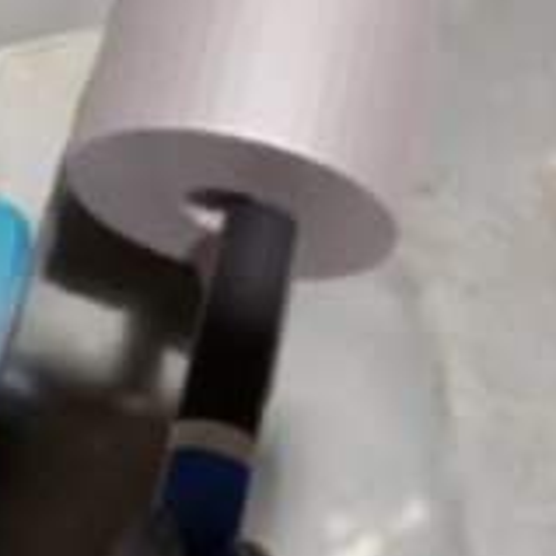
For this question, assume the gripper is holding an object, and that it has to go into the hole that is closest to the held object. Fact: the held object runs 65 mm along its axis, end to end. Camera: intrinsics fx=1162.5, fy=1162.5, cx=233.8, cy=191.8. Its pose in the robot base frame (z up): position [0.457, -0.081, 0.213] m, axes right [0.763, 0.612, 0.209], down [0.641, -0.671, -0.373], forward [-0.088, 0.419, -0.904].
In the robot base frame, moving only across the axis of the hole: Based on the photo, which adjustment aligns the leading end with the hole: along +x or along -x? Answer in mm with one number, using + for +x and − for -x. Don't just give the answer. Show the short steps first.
Move right ≈ -3.3 mm, along [0.89, 0.44, 0.13]
Move to the far side ≈ 8.3 mm, along [0.12, 0.06, -0.99]
x: -3.3 × 0.89 + 8.3 × 0.12 = -1.9 mm
Final answer: -1.9
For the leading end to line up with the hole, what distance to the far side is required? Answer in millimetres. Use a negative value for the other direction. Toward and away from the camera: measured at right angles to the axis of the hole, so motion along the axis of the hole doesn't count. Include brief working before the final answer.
Leading end at (264, 211), hole at (230, 213)
Gap along the axis ≈ 2.6 mm
Pushed straight in, it lands at (269, 187)
Its miss has a component of 33.6 px to the near side
Scale that way ≈ 4.04 px/mm
Offset = 33.6 / 4.04 = 8.3 mm
Final answer: 8.3
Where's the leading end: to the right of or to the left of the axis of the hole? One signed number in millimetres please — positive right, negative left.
3.3
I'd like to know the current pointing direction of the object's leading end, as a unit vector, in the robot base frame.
[-0.43, 0.90, -0.13]
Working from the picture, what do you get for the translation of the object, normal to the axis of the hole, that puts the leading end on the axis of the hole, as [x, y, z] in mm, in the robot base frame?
[-1.9, -0.9, -8.7]
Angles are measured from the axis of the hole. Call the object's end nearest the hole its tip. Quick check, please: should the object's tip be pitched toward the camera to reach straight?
Yes
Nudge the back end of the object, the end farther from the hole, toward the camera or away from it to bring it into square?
Away from it
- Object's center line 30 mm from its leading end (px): (198, 510)
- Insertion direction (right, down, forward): [0.21, -0.89, 0.41]
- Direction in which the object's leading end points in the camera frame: [0.20, -0.82, 0.53]
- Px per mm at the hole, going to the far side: 3.8
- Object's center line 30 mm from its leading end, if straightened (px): (196, 521)
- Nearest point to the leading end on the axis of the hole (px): (225, 235)
